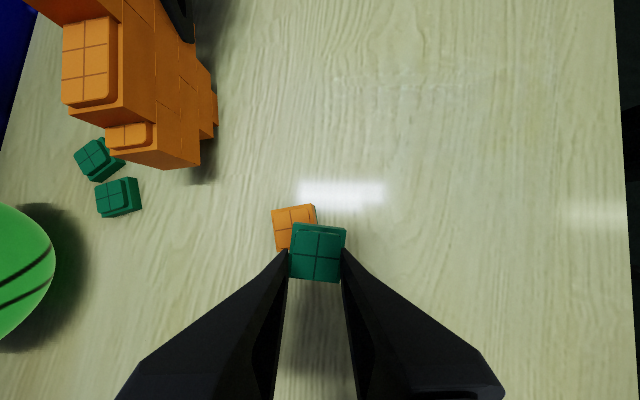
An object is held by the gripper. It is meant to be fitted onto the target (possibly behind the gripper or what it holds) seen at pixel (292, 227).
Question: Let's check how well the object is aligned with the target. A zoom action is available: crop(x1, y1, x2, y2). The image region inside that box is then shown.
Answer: crop(240, 130, 420, 310)
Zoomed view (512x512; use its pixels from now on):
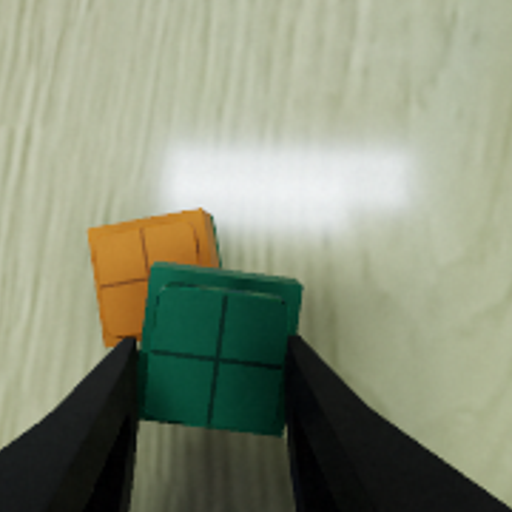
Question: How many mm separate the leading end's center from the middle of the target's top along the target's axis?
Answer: Hard to tell from nearly end-on: roughly 6 to 22 mm. A look from the side would help.
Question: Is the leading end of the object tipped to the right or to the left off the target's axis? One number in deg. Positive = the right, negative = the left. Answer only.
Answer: -6
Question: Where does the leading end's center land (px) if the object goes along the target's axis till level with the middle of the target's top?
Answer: (223, 330)
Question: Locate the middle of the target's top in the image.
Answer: (149, 278)
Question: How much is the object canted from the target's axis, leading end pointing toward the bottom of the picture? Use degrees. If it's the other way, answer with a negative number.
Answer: -6
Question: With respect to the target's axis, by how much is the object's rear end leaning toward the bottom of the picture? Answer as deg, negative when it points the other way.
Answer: 6
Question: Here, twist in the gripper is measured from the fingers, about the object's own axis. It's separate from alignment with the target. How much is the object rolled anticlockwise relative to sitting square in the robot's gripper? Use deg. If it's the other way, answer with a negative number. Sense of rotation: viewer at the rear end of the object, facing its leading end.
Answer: -8
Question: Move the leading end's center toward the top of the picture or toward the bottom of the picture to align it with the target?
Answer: up
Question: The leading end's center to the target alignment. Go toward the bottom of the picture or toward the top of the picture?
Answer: up
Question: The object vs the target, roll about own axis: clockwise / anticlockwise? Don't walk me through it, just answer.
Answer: clockwise
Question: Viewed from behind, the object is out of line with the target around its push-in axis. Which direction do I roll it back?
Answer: Counterclockwise
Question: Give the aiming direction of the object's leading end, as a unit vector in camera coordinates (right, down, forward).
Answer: [-0.03, -0.01, 1.00]
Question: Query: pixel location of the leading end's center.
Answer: (216, 340)
